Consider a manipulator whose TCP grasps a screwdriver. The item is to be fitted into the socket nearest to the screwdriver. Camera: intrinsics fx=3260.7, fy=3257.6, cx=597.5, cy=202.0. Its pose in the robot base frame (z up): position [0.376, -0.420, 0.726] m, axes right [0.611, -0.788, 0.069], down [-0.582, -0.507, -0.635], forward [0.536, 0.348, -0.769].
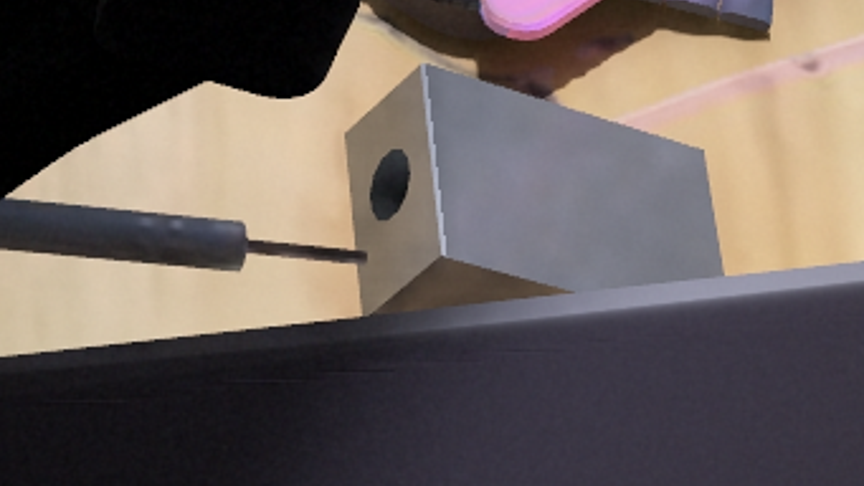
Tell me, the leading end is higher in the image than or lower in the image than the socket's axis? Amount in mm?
lower, 8.6 mm

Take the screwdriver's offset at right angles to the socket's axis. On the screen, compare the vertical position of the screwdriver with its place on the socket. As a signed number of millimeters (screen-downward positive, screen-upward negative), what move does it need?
-8.6 mm

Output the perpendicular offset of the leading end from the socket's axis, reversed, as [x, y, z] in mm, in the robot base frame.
[6.6, 3.6, 4.4]

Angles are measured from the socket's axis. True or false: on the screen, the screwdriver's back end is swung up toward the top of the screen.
False

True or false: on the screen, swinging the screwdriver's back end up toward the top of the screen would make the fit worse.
False

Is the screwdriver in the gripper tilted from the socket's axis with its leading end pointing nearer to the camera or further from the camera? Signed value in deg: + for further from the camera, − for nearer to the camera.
-12

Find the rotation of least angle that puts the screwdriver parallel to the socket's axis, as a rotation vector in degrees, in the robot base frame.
[10, 11, 2]

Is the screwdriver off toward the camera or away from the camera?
toward the camera

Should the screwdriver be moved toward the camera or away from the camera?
away from the camera

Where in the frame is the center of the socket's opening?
[389, 184]

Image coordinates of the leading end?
[365, 258]

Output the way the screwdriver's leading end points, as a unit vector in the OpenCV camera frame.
[0.92, 0.10, 0.38]

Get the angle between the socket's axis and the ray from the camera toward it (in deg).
60°

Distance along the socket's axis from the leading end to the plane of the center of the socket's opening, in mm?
1.4 mm

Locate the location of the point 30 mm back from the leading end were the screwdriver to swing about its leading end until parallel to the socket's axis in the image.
[128, 194]

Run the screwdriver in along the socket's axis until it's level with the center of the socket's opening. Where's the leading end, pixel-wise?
[375, 261]
